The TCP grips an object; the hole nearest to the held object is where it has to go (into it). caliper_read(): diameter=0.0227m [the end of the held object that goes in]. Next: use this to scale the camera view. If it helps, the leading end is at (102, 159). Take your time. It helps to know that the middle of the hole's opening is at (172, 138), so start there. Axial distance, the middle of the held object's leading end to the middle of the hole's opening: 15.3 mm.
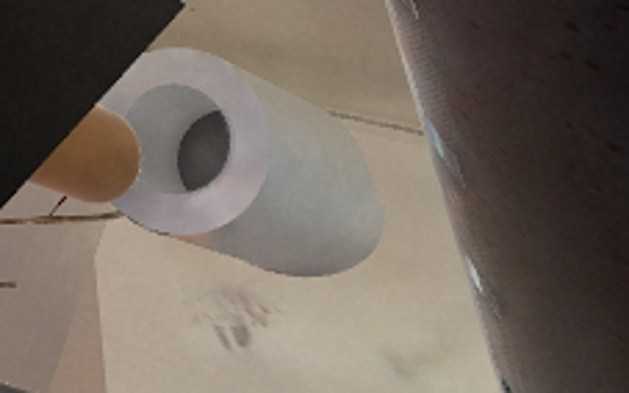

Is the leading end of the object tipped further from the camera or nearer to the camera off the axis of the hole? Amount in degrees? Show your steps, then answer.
If it were straight, the object would be seen about 32° from end-on
It's seen about 34° from end-on
Its rear end leans 34 - 32 = 2° further from the camera, so its leading end points nearer to the camera
So: 2 deg nearer

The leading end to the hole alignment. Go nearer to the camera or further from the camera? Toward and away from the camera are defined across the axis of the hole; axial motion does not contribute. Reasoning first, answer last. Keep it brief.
Leading end at (102, 159), hole at (172, 138)
Gap along the axis ≈ 15.3 mm
Pushed straight in, it lands at (138, 172)
Its miss has a component of 22.6 px further from the camera
Scale that way ≈ 4.19 px/mm
Offset = 22.6 / 4.19 = 5.4 mm
So: Nearer
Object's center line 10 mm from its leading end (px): (77, 148)
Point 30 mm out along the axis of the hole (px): (102, 109)
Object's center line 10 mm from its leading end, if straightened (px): (78, 150)
